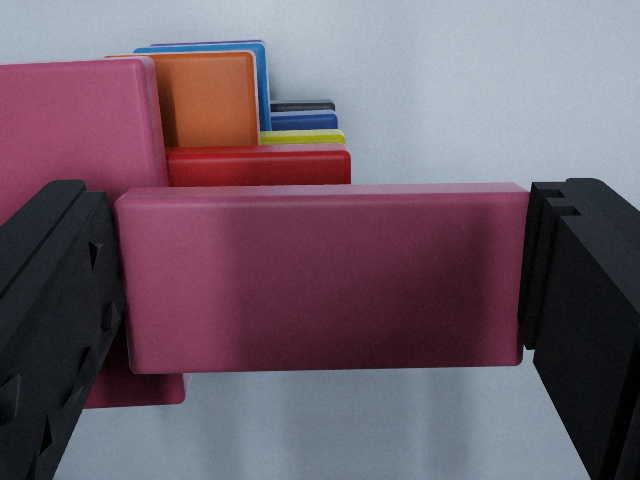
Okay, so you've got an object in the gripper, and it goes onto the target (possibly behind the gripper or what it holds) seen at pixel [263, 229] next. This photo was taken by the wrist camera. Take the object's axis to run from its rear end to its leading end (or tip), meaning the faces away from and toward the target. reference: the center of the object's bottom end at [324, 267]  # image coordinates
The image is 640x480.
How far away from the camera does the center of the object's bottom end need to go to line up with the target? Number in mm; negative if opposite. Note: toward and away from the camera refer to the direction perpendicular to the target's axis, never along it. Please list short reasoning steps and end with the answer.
Leading end at [324, 267], target at [263, 229]
Gap along the axis ≈ 10.2 mm
Pushed straight on, it lands at [322, 239]
Its miss has a component of 7.4 px further from the camera
Scale that way ≈ 7.42 px/mm
Offset = 7.4 / 7.42 = 1.0 mm
=> -1.0
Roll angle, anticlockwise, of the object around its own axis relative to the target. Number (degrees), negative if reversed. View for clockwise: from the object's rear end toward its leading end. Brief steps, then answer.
Across its leading end, its midline runs from [135, 271] to [512, 264]
Matched to the target, that would run from [135, 272] to [512, 262]
So it's rolled about 0°
=> 0
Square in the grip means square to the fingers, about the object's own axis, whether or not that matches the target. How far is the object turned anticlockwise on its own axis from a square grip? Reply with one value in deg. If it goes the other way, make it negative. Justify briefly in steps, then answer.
Across its leading end, its midline runs from [135, 271] to [512, 264]
Square in the fingers, that would run from [135, 268] to [512, 266]
So it's rolled about 1° anticlockwise
=> 1
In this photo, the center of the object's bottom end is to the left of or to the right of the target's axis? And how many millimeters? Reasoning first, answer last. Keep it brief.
Leading end at [324, 267], target at [263, 229]
Gap along the axis ≈ 10.2 mm
Pushed straight on, it lands at [322, 239]
Its miss has a component of 59.1 px to the right
Scale that way ≈ 7.81 px/mm
Offset = 59.1 / 7.81 = 7.6 mm
=> 7.6 mm right
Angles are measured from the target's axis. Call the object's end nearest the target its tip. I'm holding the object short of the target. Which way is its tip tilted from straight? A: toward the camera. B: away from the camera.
B
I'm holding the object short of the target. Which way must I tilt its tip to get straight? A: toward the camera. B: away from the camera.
A
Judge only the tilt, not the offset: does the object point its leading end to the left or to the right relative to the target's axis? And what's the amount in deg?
0°
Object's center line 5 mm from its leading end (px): [326, 282]
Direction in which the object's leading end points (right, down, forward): [-0.02, -0.28, 0.96]
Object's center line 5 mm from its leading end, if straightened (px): [326, 284]
